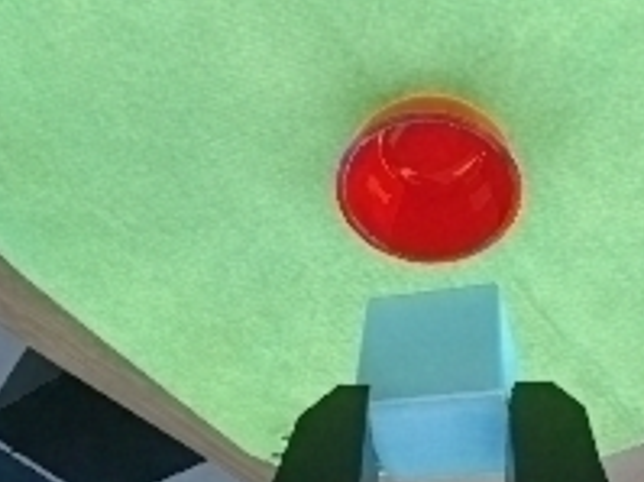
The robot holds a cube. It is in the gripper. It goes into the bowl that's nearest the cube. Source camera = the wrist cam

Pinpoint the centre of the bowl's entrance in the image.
(427, 194)
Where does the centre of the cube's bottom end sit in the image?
(444, 330)
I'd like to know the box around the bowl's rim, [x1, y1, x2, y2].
[344, 122, 512, 258]
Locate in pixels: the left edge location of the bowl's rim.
(344, 188)
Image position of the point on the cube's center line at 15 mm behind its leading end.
(442, 397)
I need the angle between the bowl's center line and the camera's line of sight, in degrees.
36.2 degrees
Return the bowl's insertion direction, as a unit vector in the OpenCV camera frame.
[0.10, -0.60, 0.79]
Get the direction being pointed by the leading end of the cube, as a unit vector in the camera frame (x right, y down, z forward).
[0.08, -0.65, 0.75]
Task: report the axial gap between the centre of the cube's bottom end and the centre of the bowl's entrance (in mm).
54.1 mm
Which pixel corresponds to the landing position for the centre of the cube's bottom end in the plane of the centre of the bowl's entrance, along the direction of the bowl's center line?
(452, 168)
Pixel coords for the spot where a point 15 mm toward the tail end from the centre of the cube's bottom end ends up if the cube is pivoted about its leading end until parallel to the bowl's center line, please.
(441, 393)
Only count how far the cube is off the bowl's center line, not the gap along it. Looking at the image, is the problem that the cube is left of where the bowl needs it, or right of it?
It's right of it.
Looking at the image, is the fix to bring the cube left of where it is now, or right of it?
The fix is to bring it left.
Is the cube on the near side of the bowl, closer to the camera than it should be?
Yes
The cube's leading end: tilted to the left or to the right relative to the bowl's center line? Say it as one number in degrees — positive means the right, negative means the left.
-1.2
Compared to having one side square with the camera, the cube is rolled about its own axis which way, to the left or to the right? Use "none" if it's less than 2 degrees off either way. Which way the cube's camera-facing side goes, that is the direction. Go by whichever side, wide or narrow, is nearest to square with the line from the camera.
left
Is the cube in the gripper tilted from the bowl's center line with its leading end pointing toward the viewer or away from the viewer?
toward
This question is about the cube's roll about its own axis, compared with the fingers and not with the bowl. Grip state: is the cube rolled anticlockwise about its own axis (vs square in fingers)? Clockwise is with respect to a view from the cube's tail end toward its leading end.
yes
